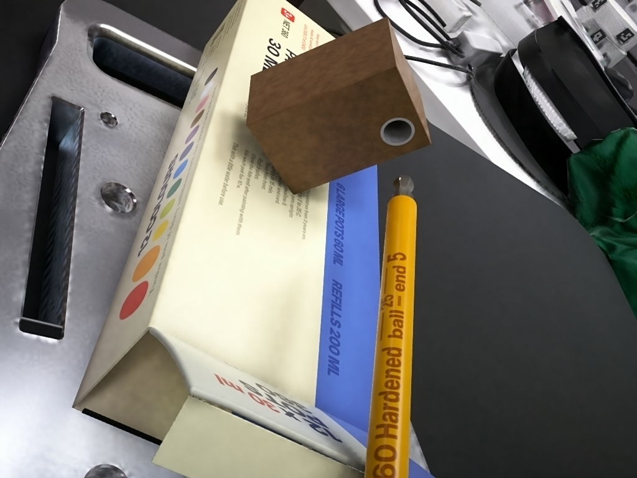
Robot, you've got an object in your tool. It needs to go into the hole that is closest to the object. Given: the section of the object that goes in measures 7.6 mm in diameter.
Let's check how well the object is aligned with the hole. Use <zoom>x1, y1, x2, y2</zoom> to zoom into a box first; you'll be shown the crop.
<zoom>280, 50, 470, 240</zoom>
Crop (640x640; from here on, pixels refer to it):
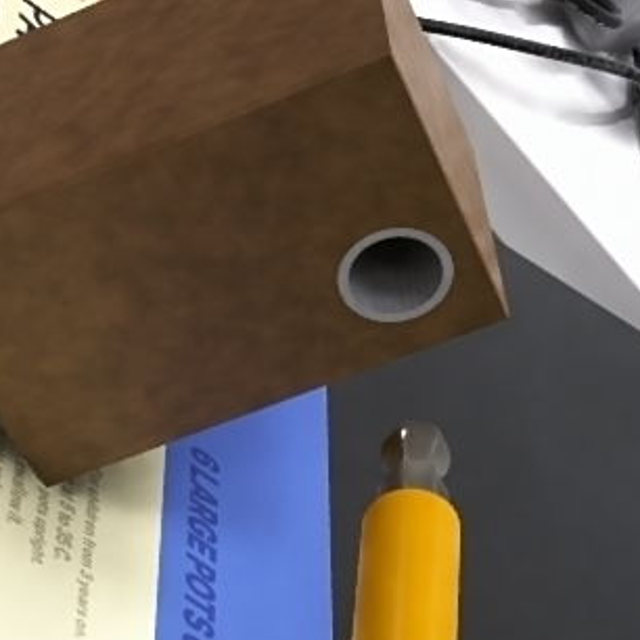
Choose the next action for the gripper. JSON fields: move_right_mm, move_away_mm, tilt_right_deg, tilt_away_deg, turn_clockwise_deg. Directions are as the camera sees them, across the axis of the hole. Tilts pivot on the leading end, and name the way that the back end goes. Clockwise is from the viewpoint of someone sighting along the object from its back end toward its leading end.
{"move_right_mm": 0.5, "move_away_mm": 0.7, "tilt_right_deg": 7, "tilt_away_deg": 7, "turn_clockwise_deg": 0}
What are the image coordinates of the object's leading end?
[416, 439]
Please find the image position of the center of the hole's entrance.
[395, 275]
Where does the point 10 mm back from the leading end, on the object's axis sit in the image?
[411, 512]
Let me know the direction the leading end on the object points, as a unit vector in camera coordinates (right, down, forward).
[0.13, -0.64, 0.76]
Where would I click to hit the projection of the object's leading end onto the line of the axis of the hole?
[422, 444]
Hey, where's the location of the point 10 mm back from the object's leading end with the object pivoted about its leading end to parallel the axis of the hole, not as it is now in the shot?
[429, 522]
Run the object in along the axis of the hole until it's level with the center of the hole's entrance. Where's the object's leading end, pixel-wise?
[389, 270]
